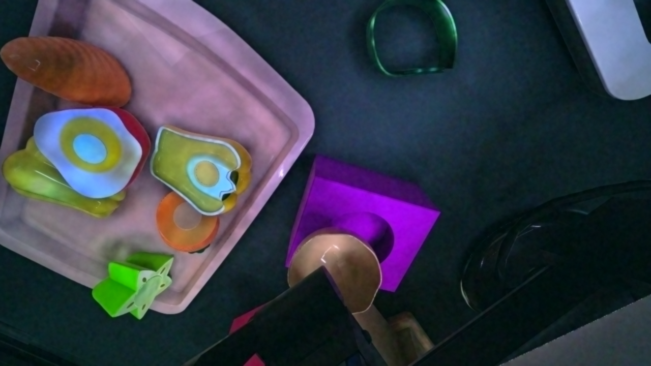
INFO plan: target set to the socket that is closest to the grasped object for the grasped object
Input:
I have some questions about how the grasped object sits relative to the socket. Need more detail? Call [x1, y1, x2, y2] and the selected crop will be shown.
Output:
[220, 130, 450, 360]
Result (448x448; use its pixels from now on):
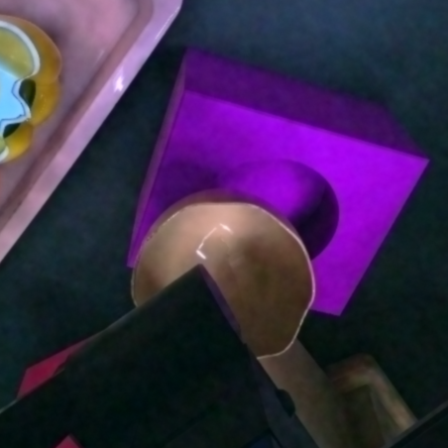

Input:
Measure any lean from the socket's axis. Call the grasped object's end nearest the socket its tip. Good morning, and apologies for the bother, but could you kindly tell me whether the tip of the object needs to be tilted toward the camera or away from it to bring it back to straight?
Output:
Toward

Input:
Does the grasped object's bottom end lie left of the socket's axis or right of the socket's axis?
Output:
Left

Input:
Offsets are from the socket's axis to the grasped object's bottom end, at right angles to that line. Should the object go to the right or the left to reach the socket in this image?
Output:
The right

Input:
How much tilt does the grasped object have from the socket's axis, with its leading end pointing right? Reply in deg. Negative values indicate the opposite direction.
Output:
0

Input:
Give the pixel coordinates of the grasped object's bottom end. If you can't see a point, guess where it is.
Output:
(222, 236)

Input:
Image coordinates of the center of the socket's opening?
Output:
(267, 219)

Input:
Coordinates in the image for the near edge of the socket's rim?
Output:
(260, 158)

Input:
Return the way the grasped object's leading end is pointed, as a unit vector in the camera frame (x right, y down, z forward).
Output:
[0.03, -0.17, 0.98]

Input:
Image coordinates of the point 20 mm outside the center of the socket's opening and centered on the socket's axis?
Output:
(276, 265)

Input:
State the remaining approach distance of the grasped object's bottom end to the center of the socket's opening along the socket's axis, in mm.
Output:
5.4 mm

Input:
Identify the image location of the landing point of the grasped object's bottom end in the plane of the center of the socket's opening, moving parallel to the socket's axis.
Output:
(221, 224)
